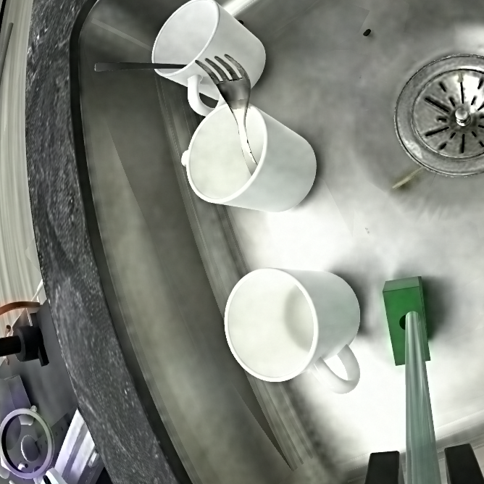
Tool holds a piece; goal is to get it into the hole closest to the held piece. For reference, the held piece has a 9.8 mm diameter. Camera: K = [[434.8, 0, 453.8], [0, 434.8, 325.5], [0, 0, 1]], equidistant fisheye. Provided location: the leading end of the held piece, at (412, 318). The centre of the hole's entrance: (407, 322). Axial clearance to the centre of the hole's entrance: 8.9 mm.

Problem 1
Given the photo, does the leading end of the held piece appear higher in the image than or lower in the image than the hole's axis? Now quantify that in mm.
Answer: 5.3 mm higher
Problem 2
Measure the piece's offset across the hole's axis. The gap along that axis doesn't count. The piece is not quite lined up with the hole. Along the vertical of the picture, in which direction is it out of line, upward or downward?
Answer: Upward
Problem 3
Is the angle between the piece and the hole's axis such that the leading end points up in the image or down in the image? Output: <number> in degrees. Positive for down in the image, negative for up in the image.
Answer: 0
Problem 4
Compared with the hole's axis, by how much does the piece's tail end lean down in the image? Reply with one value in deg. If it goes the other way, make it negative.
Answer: 0
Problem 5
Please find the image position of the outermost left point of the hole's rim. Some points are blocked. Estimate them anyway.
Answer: (399, 322)
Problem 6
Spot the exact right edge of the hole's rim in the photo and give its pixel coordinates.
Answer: (415, 322)
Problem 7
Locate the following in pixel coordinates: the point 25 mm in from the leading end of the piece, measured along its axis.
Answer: (413, 328)
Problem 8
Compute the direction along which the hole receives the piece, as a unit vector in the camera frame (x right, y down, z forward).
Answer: [-0.11, -0.27, 0.96]
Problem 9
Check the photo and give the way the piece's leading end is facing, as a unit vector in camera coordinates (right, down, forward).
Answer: [-0.11, -0.27, 0.96]
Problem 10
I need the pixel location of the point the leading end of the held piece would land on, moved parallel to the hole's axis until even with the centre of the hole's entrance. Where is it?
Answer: (412, 315)
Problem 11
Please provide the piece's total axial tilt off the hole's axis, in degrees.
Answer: 0
